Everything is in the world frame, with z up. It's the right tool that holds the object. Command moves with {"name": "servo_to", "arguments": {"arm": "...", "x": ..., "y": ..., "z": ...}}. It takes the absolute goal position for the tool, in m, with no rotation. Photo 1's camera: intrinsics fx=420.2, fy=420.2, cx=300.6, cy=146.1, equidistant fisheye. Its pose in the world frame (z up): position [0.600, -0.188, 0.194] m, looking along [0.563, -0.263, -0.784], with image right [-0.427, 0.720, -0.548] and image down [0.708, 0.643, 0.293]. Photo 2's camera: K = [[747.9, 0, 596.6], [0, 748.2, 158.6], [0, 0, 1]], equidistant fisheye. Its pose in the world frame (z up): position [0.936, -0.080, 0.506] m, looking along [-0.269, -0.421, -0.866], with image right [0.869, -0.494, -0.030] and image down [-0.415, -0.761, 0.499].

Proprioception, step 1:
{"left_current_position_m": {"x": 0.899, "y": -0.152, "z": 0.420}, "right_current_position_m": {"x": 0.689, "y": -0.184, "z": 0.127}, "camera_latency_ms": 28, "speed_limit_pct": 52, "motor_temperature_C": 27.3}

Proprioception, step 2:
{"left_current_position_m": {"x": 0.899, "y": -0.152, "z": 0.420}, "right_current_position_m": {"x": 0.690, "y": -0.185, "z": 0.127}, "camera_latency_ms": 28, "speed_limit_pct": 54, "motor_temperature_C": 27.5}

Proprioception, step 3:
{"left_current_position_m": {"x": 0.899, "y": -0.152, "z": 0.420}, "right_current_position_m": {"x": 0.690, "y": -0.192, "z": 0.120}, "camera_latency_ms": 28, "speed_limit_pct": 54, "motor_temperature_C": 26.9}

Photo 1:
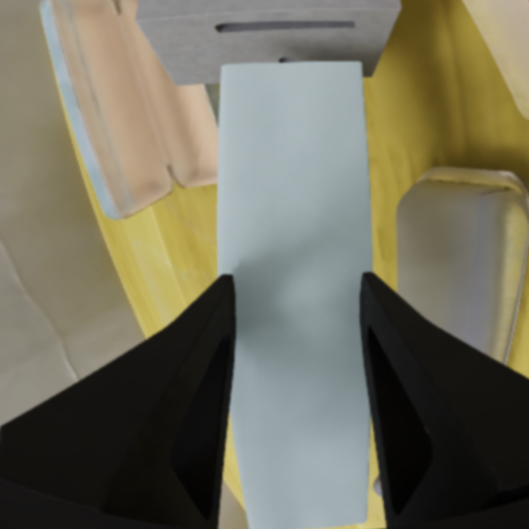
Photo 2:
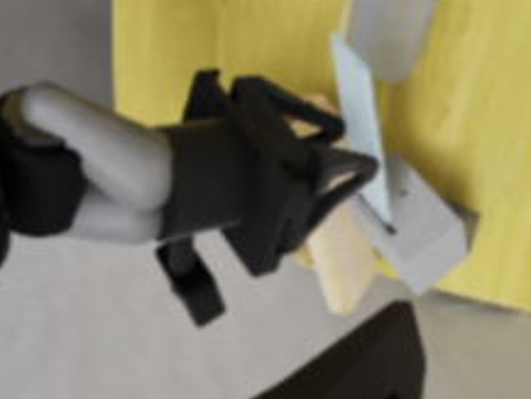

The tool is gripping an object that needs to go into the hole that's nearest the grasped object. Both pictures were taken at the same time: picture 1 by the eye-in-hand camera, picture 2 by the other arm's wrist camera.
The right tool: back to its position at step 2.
{"name": "servo_to", "arguments": {"arm": "right", "x": 0.690, "y": -0.185, "z": 0.127}}

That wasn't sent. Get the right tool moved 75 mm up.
{"name": "servo_to", "arguments": {"arm": "right", "x": 0.690, "y": -0.192, "z": 0.195}}
